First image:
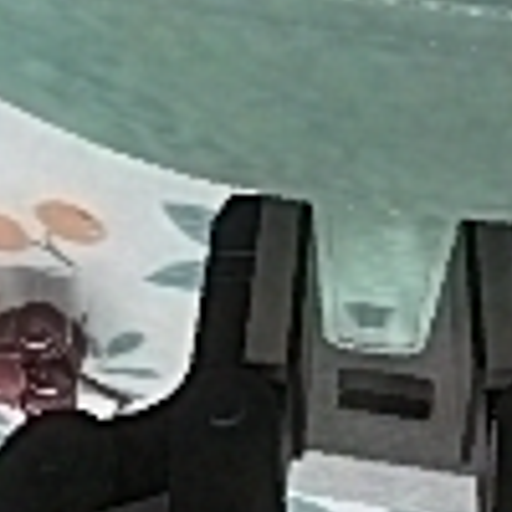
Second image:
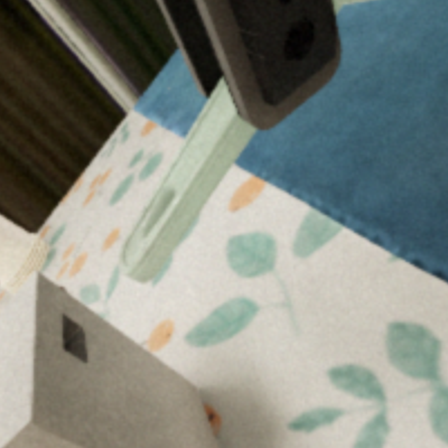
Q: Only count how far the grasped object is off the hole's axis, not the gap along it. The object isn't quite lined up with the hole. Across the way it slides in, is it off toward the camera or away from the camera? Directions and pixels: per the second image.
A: away
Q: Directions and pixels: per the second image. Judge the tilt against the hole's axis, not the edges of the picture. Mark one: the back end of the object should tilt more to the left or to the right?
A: right
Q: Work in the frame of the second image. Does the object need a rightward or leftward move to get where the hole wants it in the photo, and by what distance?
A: Rightward, 1.9 mm
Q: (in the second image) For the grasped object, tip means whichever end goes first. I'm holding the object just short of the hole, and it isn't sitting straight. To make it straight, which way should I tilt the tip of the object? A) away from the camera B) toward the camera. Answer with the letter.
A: B
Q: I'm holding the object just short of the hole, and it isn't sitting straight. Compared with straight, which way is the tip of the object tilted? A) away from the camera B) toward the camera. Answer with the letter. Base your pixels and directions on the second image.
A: A
